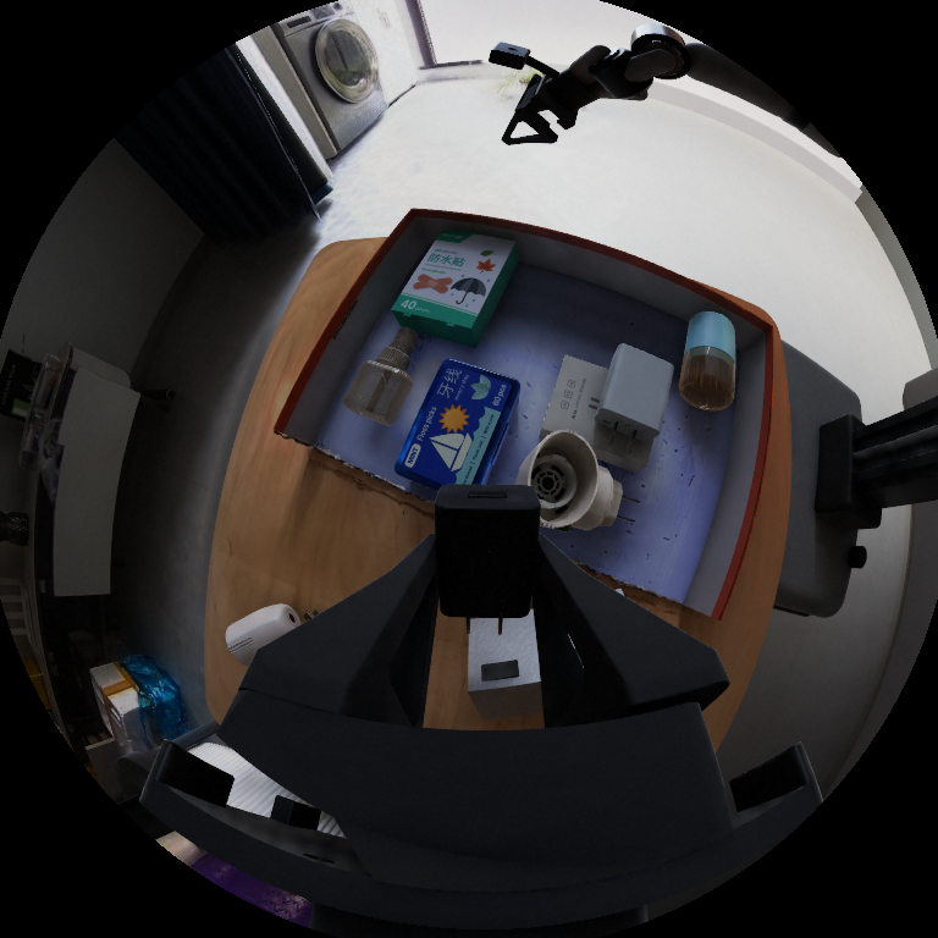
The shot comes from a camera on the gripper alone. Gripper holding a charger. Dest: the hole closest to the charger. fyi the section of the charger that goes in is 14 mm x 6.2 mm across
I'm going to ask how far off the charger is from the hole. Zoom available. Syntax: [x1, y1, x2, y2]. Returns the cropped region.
[360, 530, 580, 750]
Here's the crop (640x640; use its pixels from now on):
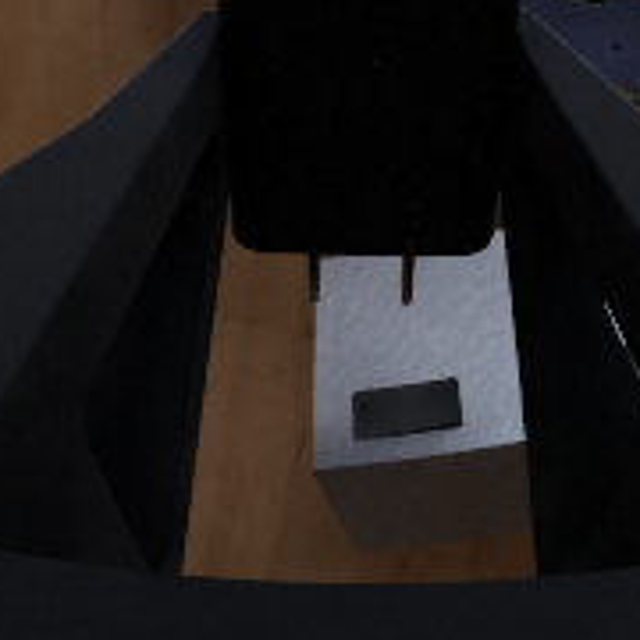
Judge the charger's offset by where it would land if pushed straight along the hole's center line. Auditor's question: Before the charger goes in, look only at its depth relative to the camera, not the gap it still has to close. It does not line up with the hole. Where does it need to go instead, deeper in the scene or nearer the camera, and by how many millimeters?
Deeper in the scene, 1.5 mm
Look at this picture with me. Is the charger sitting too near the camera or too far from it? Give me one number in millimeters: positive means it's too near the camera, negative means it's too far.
+1.5 mm
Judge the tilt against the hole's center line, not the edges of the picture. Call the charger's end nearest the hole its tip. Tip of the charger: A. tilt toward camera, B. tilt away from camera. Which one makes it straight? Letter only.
B
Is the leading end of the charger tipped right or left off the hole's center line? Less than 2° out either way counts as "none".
left
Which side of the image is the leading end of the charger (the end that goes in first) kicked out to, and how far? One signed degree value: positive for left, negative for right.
14°
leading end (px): (360, 290)
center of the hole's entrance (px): (406, 409)
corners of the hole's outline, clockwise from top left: (352, 391), (458, 376), (463, 426), (352, 441)
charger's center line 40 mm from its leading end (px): (367, 50)
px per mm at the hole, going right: 6.1
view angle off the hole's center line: 32°
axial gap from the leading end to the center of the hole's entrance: 36.5 mm
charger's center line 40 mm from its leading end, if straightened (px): (289, 78)
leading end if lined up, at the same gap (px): (362, 281)
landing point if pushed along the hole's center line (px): (404, 417)
